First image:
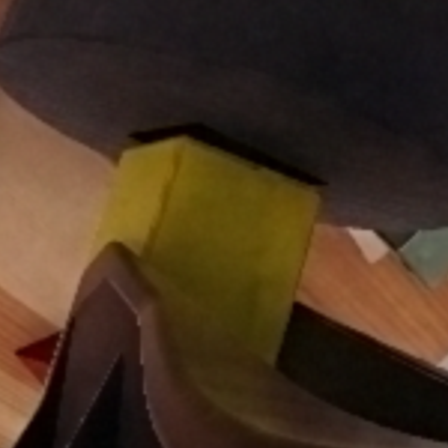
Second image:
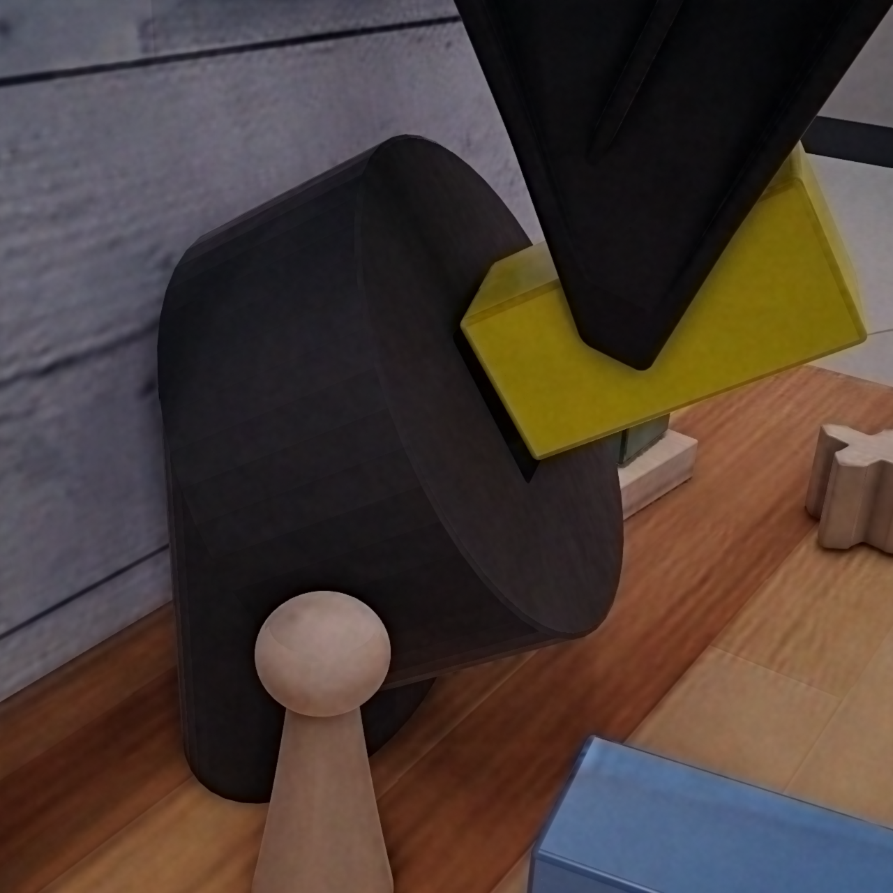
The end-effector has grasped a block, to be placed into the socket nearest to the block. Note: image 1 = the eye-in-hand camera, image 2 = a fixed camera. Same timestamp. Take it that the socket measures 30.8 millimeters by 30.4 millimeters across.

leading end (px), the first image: (218, 168)
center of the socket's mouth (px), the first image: (223, 159)
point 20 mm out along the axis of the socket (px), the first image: (191, 257)
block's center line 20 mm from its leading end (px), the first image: (187, 271)
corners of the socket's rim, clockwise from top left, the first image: (124, 134), (199, 122), (332, 184), (241, 186)
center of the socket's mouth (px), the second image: (510, 380)
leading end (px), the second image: (511, 360)
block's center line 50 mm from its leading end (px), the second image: (773, 254)
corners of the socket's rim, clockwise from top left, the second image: (494, 282), (561, 417), (528, 485), (451, 336)
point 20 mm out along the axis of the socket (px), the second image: (607, 343)
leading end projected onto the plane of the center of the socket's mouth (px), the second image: (497, 366)
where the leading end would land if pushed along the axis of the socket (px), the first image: (223, 153)

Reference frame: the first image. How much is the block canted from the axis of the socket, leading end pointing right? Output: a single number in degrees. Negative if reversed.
-1

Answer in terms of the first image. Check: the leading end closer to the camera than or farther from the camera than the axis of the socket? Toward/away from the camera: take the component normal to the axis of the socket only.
closer

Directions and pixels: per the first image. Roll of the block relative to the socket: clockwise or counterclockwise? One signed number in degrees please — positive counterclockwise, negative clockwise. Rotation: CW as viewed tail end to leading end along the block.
5

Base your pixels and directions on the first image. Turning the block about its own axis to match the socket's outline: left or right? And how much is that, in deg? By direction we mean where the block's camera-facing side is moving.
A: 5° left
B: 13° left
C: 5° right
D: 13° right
C
